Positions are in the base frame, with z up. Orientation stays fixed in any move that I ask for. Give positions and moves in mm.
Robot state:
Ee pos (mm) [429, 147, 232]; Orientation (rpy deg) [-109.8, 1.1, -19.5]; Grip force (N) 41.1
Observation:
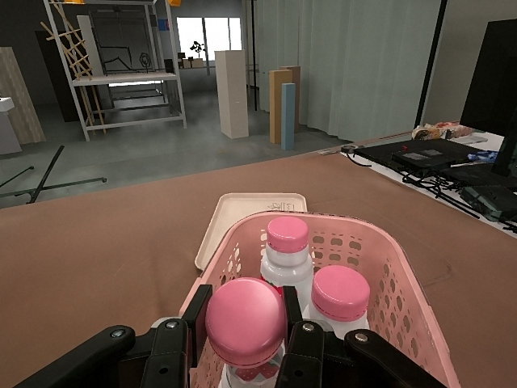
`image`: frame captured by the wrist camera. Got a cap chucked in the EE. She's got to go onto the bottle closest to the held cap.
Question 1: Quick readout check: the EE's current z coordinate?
232 mm
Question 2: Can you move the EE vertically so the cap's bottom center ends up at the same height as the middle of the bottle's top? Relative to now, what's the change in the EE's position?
[0, 0, -24]
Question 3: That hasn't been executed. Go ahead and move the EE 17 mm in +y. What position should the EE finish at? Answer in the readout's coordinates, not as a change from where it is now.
[429, 164, 232]
